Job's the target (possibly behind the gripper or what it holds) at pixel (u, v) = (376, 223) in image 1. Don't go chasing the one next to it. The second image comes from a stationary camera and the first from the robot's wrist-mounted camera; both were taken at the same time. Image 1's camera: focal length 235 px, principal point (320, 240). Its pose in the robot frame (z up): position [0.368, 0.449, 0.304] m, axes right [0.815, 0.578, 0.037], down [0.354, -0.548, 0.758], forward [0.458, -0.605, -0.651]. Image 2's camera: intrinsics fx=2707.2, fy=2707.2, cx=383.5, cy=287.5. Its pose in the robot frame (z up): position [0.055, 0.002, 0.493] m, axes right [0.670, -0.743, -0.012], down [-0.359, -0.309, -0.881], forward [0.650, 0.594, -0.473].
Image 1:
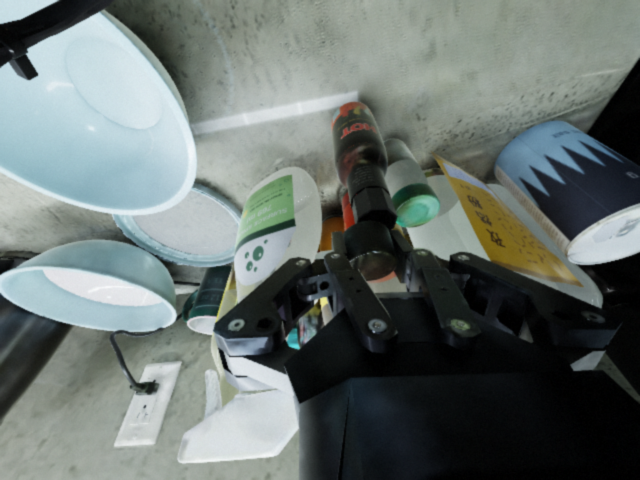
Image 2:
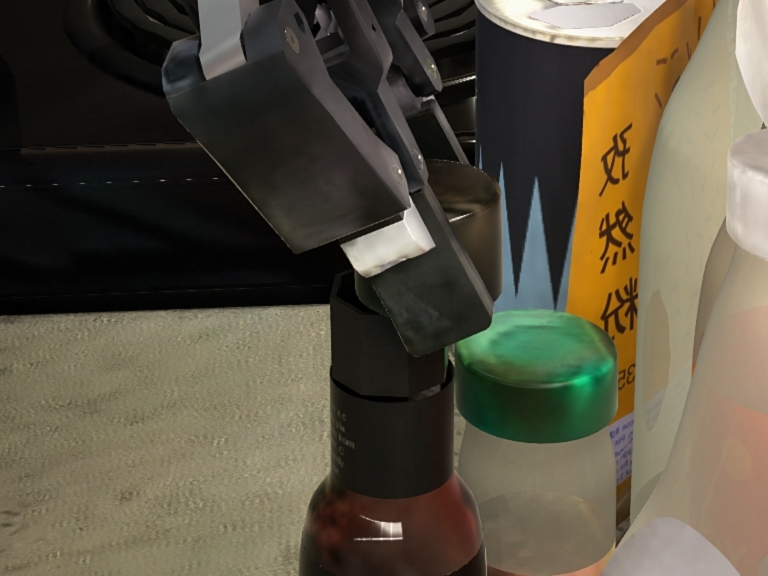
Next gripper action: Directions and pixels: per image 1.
Shift the held object 1.00 cm right and 0.74 cm closer to the camera. Then push it straight on.
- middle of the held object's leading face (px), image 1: (364, 238)
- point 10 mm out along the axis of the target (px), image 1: (379, 233)
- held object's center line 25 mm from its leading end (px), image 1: (371, 267)
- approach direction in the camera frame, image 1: [-0.04, -0.76, 0.65]
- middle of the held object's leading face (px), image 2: (429, 287)
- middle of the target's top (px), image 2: (389, 288)
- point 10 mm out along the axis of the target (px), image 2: (388, 250)
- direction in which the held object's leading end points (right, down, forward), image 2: [0.03, 0.88, 0.47]
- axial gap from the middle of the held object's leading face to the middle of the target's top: 0.45 cm
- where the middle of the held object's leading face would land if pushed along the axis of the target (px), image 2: (429, 304)
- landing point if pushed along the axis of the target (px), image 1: (363, 233)
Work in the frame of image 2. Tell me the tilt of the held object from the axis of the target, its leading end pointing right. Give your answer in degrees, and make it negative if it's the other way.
1
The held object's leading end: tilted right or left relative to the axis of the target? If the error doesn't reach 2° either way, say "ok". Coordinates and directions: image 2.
ok
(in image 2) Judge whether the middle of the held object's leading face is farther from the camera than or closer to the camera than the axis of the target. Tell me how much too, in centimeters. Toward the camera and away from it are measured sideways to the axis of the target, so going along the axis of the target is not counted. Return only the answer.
closer, 0.83 cm
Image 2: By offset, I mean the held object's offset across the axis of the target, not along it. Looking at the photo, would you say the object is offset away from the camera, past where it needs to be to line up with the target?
No
